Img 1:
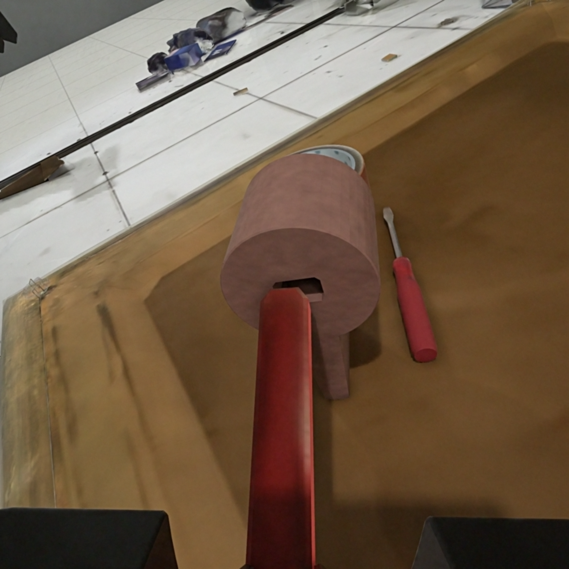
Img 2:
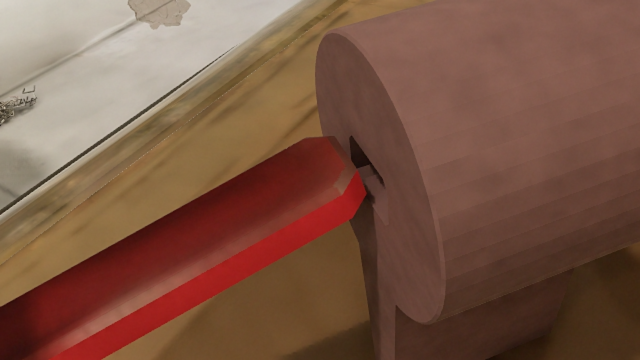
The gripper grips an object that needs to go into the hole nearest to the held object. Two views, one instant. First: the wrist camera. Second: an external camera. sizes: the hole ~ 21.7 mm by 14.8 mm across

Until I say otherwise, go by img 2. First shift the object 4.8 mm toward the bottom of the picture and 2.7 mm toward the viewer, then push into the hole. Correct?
No. Swing the object's tail end 10° toward the top of the picture and 9° toward the viewer, pivoting on its leading end. Roll it 8° anticlockwise, as seen from its tail end. Then make that move, and guide it straight in.
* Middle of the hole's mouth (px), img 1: (298, 291)
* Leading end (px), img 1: (286, 293)
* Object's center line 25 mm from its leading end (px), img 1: (284, 345)
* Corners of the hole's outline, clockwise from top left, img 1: (270, 283), (319, 276), (326, 300), (280, 305)
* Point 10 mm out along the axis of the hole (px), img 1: (297, 308)
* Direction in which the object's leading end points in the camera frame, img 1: [0.03, -0.84, 0.55]
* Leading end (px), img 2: (350, 164)
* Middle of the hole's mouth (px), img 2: (368, 180)
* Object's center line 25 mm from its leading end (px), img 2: (259, 214)
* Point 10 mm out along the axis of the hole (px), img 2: (329, 193)
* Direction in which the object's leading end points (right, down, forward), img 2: [0.88, -0.48, 0.04]
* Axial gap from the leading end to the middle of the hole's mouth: 2.2 mm
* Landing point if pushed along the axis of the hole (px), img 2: (359, 162)
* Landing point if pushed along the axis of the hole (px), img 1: (286, 290)
